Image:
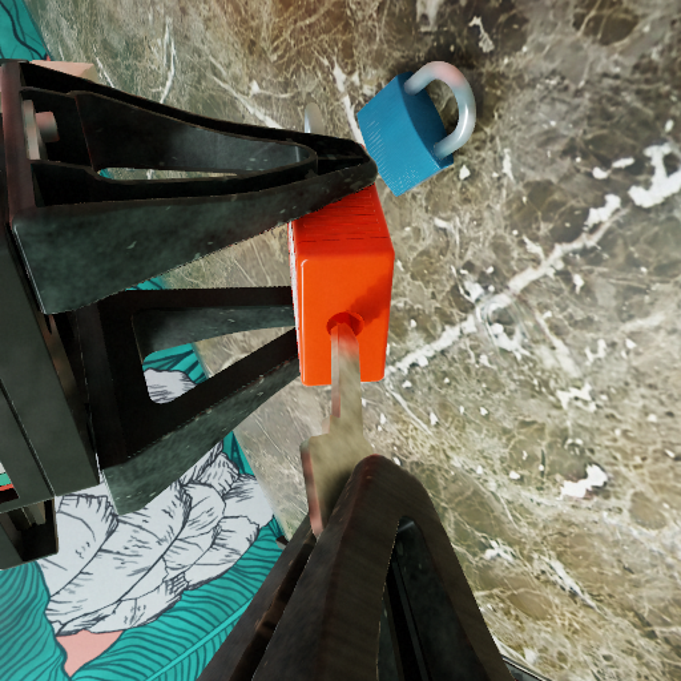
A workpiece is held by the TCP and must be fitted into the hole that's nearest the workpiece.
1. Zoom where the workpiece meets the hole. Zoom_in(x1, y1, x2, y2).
zoom_in(260, 280, 400, 420)
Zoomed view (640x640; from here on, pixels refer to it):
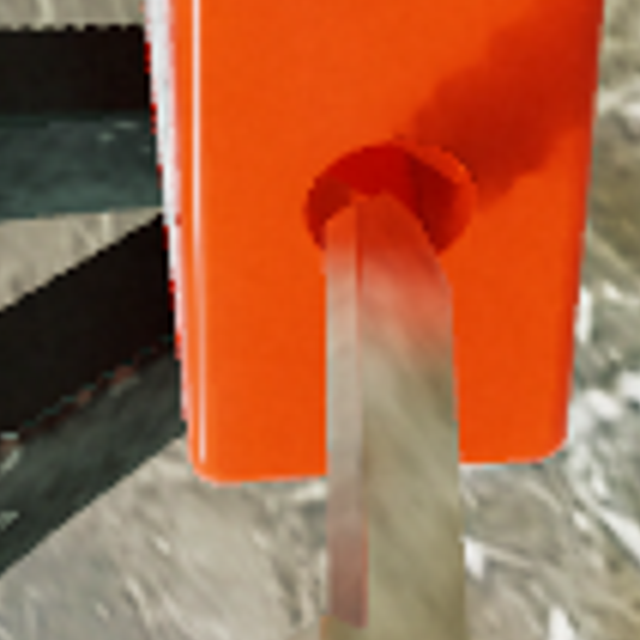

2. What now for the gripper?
Swing the workpiece's tail end 6° to the right, pivoting on its leading end. Then push it straight in.

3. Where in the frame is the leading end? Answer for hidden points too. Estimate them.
(387, 215)

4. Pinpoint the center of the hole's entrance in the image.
(389, 206)

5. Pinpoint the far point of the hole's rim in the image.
(400, 269)

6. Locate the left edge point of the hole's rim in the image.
(303, 222)

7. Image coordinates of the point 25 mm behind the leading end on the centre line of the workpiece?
(398, 613)

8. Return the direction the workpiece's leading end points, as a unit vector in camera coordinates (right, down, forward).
[-0.01, -0.68, 0.73]

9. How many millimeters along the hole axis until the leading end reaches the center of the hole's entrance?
1 mm

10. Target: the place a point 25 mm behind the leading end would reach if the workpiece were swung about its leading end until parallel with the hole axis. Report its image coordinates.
(457, 617)

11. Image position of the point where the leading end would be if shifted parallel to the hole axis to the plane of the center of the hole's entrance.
(385, 205)

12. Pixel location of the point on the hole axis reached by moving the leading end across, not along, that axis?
(391, 216)
